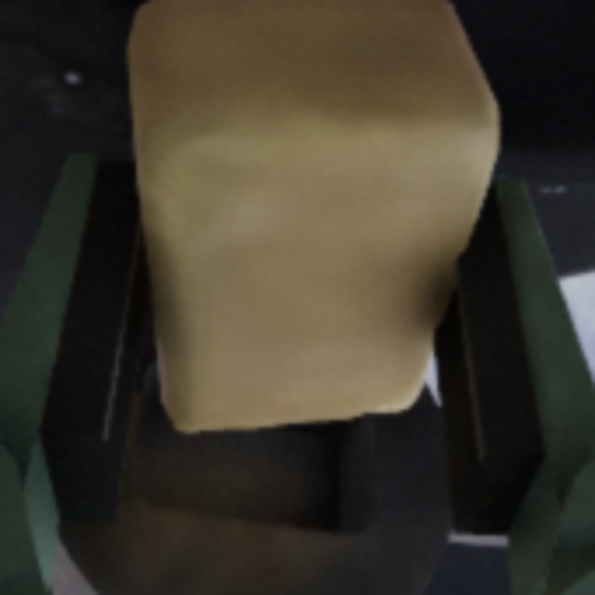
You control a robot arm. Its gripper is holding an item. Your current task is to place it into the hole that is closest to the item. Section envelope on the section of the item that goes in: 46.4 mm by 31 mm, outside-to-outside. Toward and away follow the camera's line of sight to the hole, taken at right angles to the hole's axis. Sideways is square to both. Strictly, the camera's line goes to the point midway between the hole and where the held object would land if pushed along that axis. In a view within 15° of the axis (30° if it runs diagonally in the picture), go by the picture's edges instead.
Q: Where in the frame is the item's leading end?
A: (284,363)
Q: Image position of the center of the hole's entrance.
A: (259,443)
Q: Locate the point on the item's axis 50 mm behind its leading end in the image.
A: (305,173)
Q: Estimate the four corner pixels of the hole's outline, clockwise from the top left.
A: (148,352), (374,391), (375,538), (126,504)
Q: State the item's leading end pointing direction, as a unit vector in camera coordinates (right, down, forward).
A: [-0.09, 0.61, 0.79]
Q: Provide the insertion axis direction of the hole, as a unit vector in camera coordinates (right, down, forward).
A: [-0.29, 0.55, 0.79]
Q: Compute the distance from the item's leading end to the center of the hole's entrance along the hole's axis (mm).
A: 15 mm
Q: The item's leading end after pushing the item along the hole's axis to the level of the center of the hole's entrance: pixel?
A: (264,401)
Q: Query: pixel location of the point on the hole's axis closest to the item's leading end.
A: (280,407)
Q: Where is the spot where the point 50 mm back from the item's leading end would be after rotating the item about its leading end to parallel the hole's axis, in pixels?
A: (374,195)
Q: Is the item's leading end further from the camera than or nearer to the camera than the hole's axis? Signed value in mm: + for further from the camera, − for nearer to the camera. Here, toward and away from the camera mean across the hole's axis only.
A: 9
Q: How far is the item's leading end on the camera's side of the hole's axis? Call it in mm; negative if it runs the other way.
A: -9
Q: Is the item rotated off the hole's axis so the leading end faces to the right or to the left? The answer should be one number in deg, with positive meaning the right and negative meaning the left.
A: 12.0
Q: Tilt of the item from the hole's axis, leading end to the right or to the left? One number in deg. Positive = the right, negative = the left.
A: 12.0
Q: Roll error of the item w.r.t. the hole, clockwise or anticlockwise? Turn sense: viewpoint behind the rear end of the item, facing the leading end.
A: anticlockwise
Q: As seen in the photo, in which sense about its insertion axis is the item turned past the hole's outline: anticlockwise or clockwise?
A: anticlockwise
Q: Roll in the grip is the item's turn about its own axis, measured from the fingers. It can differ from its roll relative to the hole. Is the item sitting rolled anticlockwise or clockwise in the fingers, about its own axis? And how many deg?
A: anticlockwise, 9.9°
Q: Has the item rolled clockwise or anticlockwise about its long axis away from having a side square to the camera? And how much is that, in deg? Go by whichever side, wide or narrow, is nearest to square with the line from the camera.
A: anticlockwise, 13.9°
